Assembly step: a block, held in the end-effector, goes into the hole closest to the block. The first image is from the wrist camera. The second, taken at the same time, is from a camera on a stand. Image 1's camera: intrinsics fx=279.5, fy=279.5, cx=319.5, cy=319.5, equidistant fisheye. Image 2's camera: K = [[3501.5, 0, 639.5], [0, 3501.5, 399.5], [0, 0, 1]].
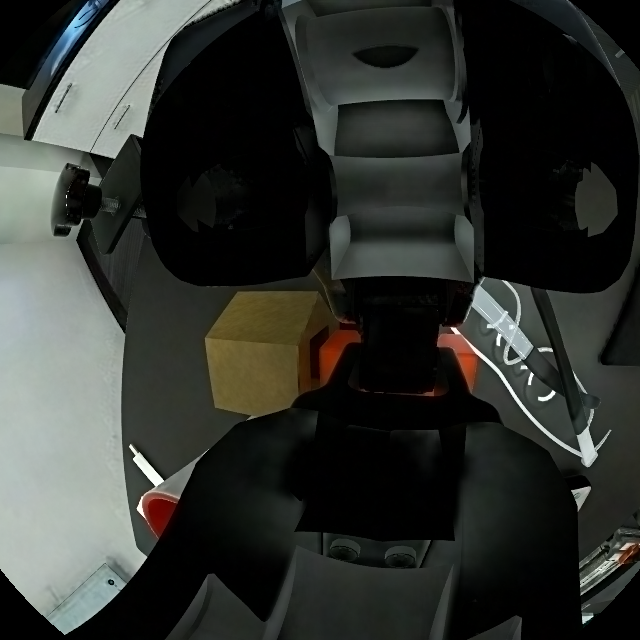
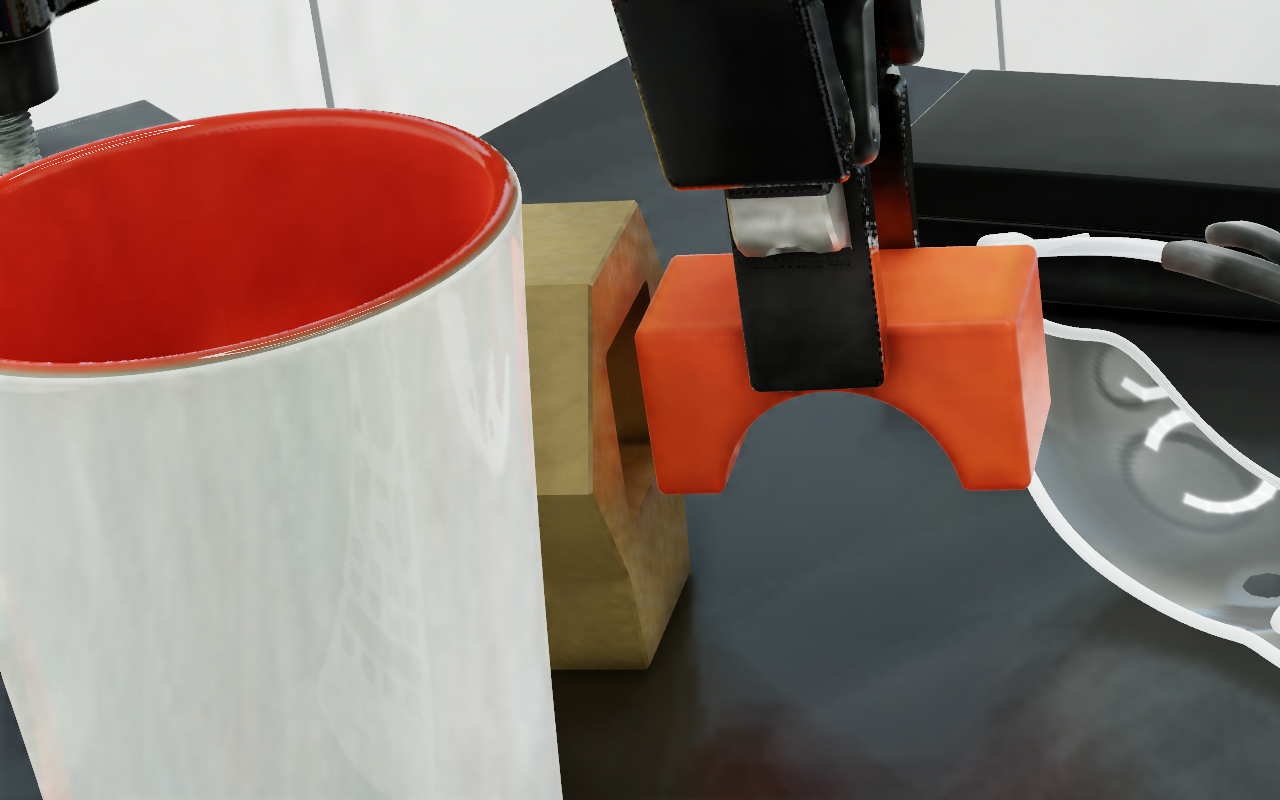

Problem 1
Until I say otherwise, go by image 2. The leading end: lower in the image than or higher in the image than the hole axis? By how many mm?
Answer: Higher, 4.2 mm

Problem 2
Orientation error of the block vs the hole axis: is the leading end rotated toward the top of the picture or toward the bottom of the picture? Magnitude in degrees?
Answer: 0.0°

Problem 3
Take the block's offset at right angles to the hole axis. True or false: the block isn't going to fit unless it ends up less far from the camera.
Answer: False

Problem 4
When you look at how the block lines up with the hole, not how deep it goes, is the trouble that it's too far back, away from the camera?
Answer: No
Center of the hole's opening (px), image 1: (320, 362)
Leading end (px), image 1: (328, 368)
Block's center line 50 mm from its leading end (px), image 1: (441, 375)
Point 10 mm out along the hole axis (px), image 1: (341, 364)
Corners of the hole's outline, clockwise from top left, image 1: (309, 339), (328, 324), (329, 379), (311, 406)
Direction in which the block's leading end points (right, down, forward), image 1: [-0.96, -0.03, 0.28]
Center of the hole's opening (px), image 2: (638, 400)
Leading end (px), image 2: (663, 373)
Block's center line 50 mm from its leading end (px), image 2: (965, 367)
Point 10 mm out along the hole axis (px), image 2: (697, 398)
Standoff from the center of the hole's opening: 5.1 mm
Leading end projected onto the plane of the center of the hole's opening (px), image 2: (633, 374)
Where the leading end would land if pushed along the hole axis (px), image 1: (317, 367)

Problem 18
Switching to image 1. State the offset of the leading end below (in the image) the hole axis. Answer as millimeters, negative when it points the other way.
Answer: 2.6

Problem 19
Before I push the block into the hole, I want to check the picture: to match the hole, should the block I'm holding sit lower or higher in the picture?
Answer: higher
